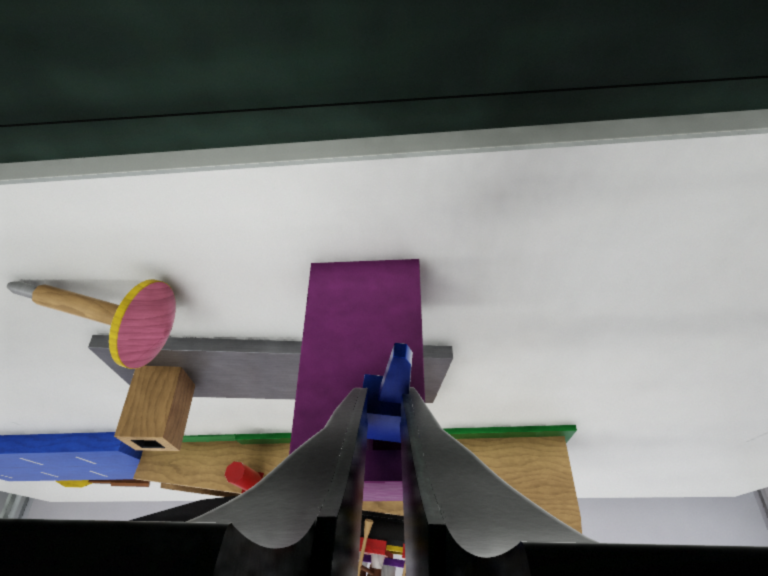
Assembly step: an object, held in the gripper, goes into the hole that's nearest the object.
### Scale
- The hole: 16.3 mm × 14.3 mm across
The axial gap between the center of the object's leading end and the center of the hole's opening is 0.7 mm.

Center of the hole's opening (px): [387, 428]
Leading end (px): [386, 423]
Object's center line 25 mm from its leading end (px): [385, 397]
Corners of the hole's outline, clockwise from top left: [364, 408], [410, 407], [411, 449], [363, 450]
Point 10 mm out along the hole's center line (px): [385, 419]
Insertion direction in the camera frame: [0.08, 0.54, 0.84]
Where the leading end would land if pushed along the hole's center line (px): [386, 423]
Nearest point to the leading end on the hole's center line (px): [387, 427]
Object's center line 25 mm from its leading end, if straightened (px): [380, 398]
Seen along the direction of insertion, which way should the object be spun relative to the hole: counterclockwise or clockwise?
It should be spun counterclockwise.
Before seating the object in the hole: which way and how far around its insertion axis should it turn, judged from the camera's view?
counterclockwise 7°
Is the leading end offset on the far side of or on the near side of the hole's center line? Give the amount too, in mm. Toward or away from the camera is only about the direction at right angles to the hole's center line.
1.6 mm to the far side
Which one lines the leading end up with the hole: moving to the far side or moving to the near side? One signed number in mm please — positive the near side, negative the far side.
1.6
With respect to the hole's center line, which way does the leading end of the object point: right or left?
Left
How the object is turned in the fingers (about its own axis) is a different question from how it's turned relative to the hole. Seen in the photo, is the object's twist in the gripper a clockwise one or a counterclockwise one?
It's a clockwise twist.
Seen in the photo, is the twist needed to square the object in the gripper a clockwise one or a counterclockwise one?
It's a counterclockwise twist.
